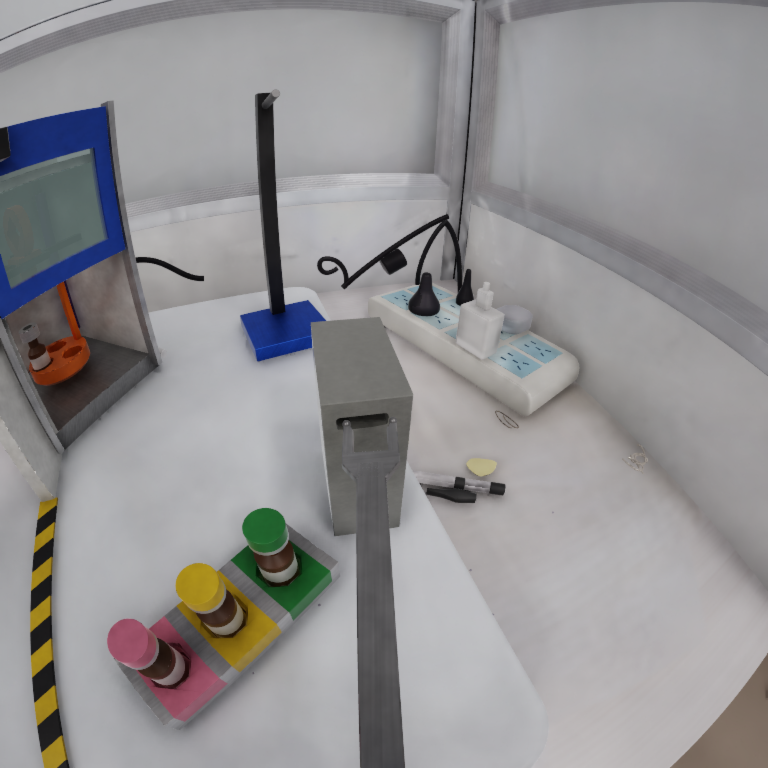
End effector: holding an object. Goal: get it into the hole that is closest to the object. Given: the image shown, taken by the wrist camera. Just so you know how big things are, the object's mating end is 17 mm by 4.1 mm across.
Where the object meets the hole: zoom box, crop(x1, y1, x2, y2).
crop(260, 360, 510, 610)
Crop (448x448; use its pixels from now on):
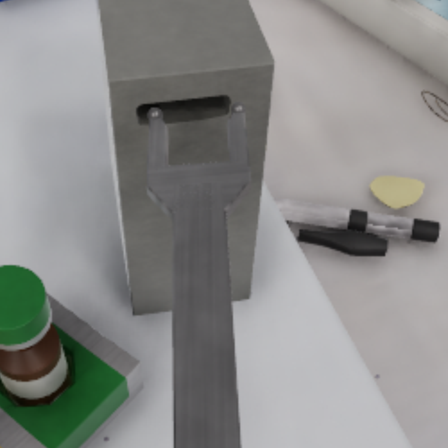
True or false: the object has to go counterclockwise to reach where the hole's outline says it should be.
False.
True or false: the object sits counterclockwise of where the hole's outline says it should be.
True.
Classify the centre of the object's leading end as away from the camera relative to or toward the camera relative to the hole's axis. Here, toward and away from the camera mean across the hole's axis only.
Toward
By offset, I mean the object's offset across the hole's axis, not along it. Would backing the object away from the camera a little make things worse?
No
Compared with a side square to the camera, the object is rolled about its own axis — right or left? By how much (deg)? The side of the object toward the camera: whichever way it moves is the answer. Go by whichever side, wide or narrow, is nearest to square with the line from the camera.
3.4° left
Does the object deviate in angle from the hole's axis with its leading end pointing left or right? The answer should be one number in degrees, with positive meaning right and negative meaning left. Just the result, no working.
9.2
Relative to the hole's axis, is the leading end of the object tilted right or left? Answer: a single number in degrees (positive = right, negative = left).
9.2
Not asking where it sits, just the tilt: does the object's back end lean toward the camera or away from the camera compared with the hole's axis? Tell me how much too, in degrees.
1.6° toward
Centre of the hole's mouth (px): (183, 111)
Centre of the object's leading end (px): (196, 108)
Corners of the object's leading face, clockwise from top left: (147, 103), (244, 96), (245, 112), (149, 119)
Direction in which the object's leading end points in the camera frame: [-0.04, -0.60, 0.80]
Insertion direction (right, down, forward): [-0.20, -0.59, 0.78]
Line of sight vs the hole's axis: 42.9°
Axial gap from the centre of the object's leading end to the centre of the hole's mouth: 0.0114 m
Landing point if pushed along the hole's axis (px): (185, 68)
